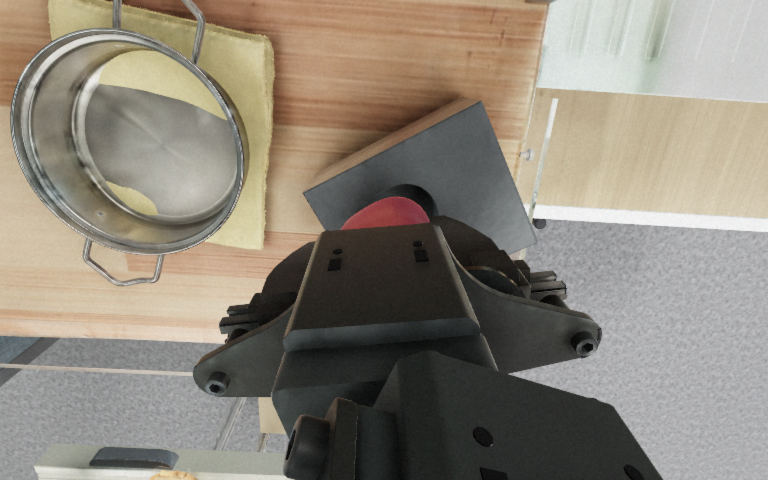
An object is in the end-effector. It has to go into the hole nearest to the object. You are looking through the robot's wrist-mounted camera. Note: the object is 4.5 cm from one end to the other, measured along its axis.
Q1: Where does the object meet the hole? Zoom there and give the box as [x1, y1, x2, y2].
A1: [250, 120, 450, 320]
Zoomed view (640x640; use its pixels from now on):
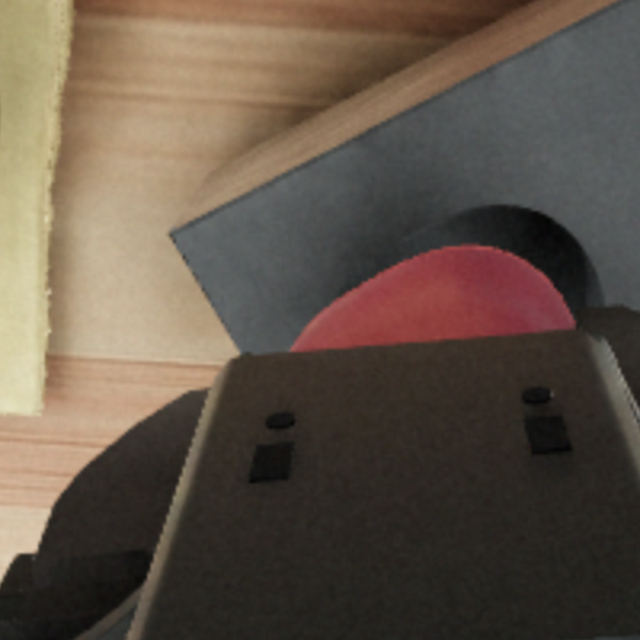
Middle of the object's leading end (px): (440, 396)
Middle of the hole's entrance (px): (472, 348)
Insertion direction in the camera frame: [-0.01, -0.37, 0.93]
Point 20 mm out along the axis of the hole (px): (478, 399)
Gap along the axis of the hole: 17.6 mm
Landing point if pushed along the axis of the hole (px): (438, 351)

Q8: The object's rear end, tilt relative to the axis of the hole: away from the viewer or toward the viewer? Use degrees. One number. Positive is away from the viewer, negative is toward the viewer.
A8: 0

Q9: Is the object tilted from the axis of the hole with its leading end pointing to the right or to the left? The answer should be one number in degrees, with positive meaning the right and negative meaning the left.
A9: 0
